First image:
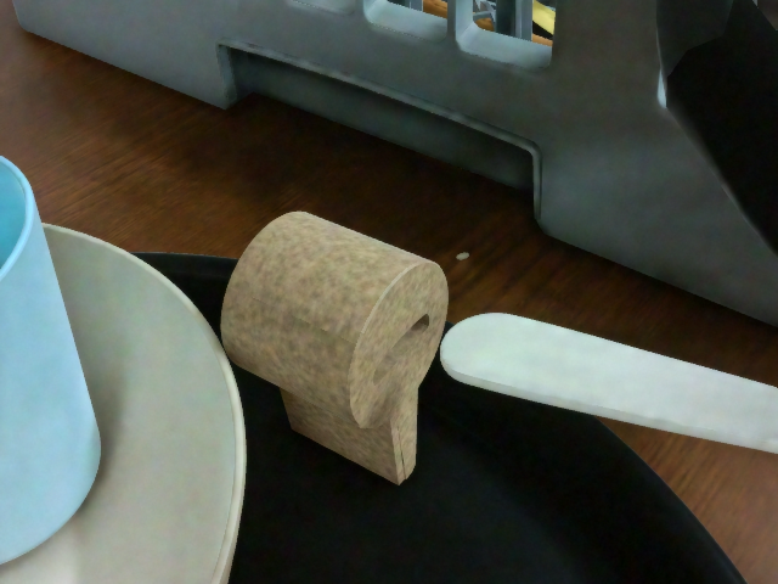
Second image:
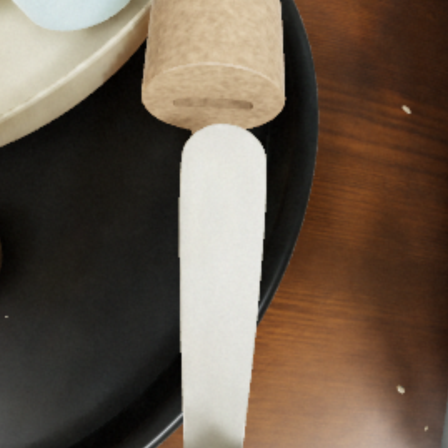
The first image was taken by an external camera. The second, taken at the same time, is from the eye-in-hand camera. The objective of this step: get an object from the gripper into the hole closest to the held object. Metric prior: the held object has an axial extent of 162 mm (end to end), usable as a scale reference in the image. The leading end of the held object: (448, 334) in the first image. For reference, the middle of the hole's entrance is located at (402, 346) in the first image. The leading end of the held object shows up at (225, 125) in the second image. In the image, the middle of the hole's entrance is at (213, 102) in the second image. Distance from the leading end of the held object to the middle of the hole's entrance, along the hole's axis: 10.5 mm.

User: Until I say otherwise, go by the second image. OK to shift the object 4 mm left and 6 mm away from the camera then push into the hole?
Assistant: Not yet. Swing the object's back end 10° away from the camera, pivoting on its leading end. Then make that move, and push it straight in.
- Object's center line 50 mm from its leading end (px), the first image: (661, 396)
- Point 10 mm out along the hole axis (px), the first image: (438, 362)
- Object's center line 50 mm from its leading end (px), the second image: (218, 304)
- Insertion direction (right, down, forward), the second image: [0.04, -1.00, 0.04]
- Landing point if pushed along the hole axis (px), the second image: (226, 93)
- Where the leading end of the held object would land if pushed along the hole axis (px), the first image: (409, 318)
